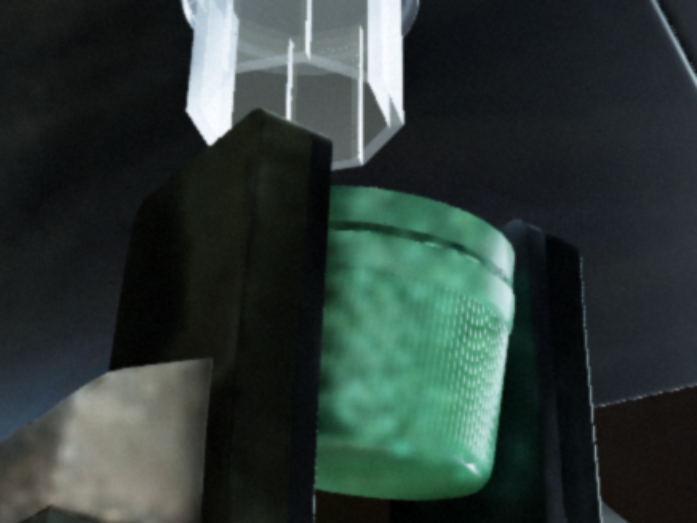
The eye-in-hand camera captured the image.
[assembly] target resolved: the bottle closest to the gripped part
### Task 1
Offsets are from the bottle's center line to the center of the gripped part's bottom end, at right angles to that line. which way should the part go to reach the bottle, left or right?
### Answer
left

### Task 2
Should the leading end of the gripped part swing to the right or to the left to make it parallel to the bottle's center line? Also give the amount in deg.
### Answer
left, 9°

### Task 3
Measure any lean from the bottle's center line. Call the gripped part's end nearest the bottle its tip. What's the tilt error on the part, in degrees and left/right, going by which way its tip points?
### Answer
9° right

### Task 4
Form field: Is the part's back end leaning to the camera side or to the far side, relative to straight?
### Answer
The back end leans 10° to the far side.

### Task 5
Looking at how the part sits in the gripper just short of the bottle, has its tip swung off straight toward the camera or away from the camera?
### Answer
Its tip has swung 10° toward the camera.

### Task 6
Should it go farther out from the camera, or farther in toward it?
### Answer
Farther in toward the camera, 3.0 mm.

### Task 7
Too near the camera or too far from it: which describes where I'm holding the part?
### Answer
Too far from it.
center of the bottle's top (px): (296, 118)
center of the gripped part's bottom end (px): (381, 239)
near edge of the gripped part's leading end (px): (382, 187)
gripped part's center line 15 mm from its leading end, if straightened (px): (382, 390)
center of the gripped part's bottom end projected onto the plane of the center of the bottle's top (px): (380, 137)
